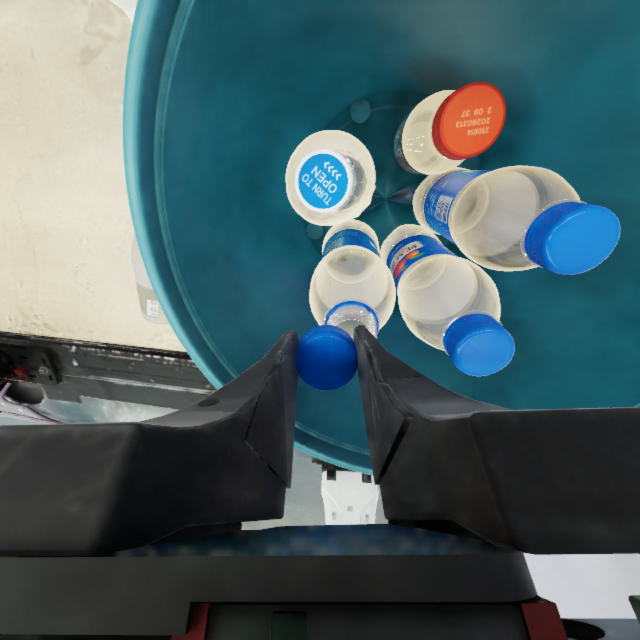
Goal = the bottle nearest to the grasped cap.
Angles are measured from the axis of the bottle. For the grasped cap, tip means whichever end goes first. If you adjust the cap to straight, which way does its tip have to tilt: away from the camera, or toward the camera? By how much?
Toward the camera, 14 degrees
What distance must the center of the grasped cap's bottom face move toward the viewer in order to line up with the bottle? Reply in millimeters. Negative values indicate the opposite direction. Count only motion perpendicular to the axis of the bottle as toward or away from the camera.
4.2
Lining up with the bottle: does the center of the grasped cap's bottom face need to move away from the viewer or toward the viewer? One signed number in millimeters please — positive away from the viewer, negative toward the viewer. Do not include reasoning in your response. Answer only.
-4.2
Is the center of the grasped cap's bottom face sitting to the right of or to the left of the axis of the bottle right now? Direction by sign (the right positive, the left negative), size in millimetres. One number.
-12.4
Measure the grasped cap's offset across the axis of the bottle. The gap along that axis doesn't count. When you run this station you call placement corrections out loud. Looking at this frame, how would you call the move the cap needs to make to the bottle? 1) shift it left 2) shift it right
2
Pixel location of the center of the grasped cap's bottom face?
(326, 353)
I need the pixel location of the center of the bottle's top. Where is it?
(351, 338)
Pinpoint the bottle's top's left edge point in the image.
(327, 337)
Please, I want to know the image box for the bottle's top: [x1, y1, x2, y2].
[328, 317, 375, 358]
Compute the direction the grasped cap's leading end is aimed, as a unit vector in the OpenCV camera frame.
[0.02, -0.22, 0.98]
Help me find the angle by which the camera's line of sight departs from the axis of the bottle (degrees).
30°
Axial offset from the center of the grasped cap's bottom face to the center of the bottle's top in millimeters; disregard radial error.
9.5 mm
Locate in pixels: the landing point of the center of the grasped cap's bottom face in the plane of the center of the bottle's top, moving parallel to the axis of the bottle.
(327, 343)
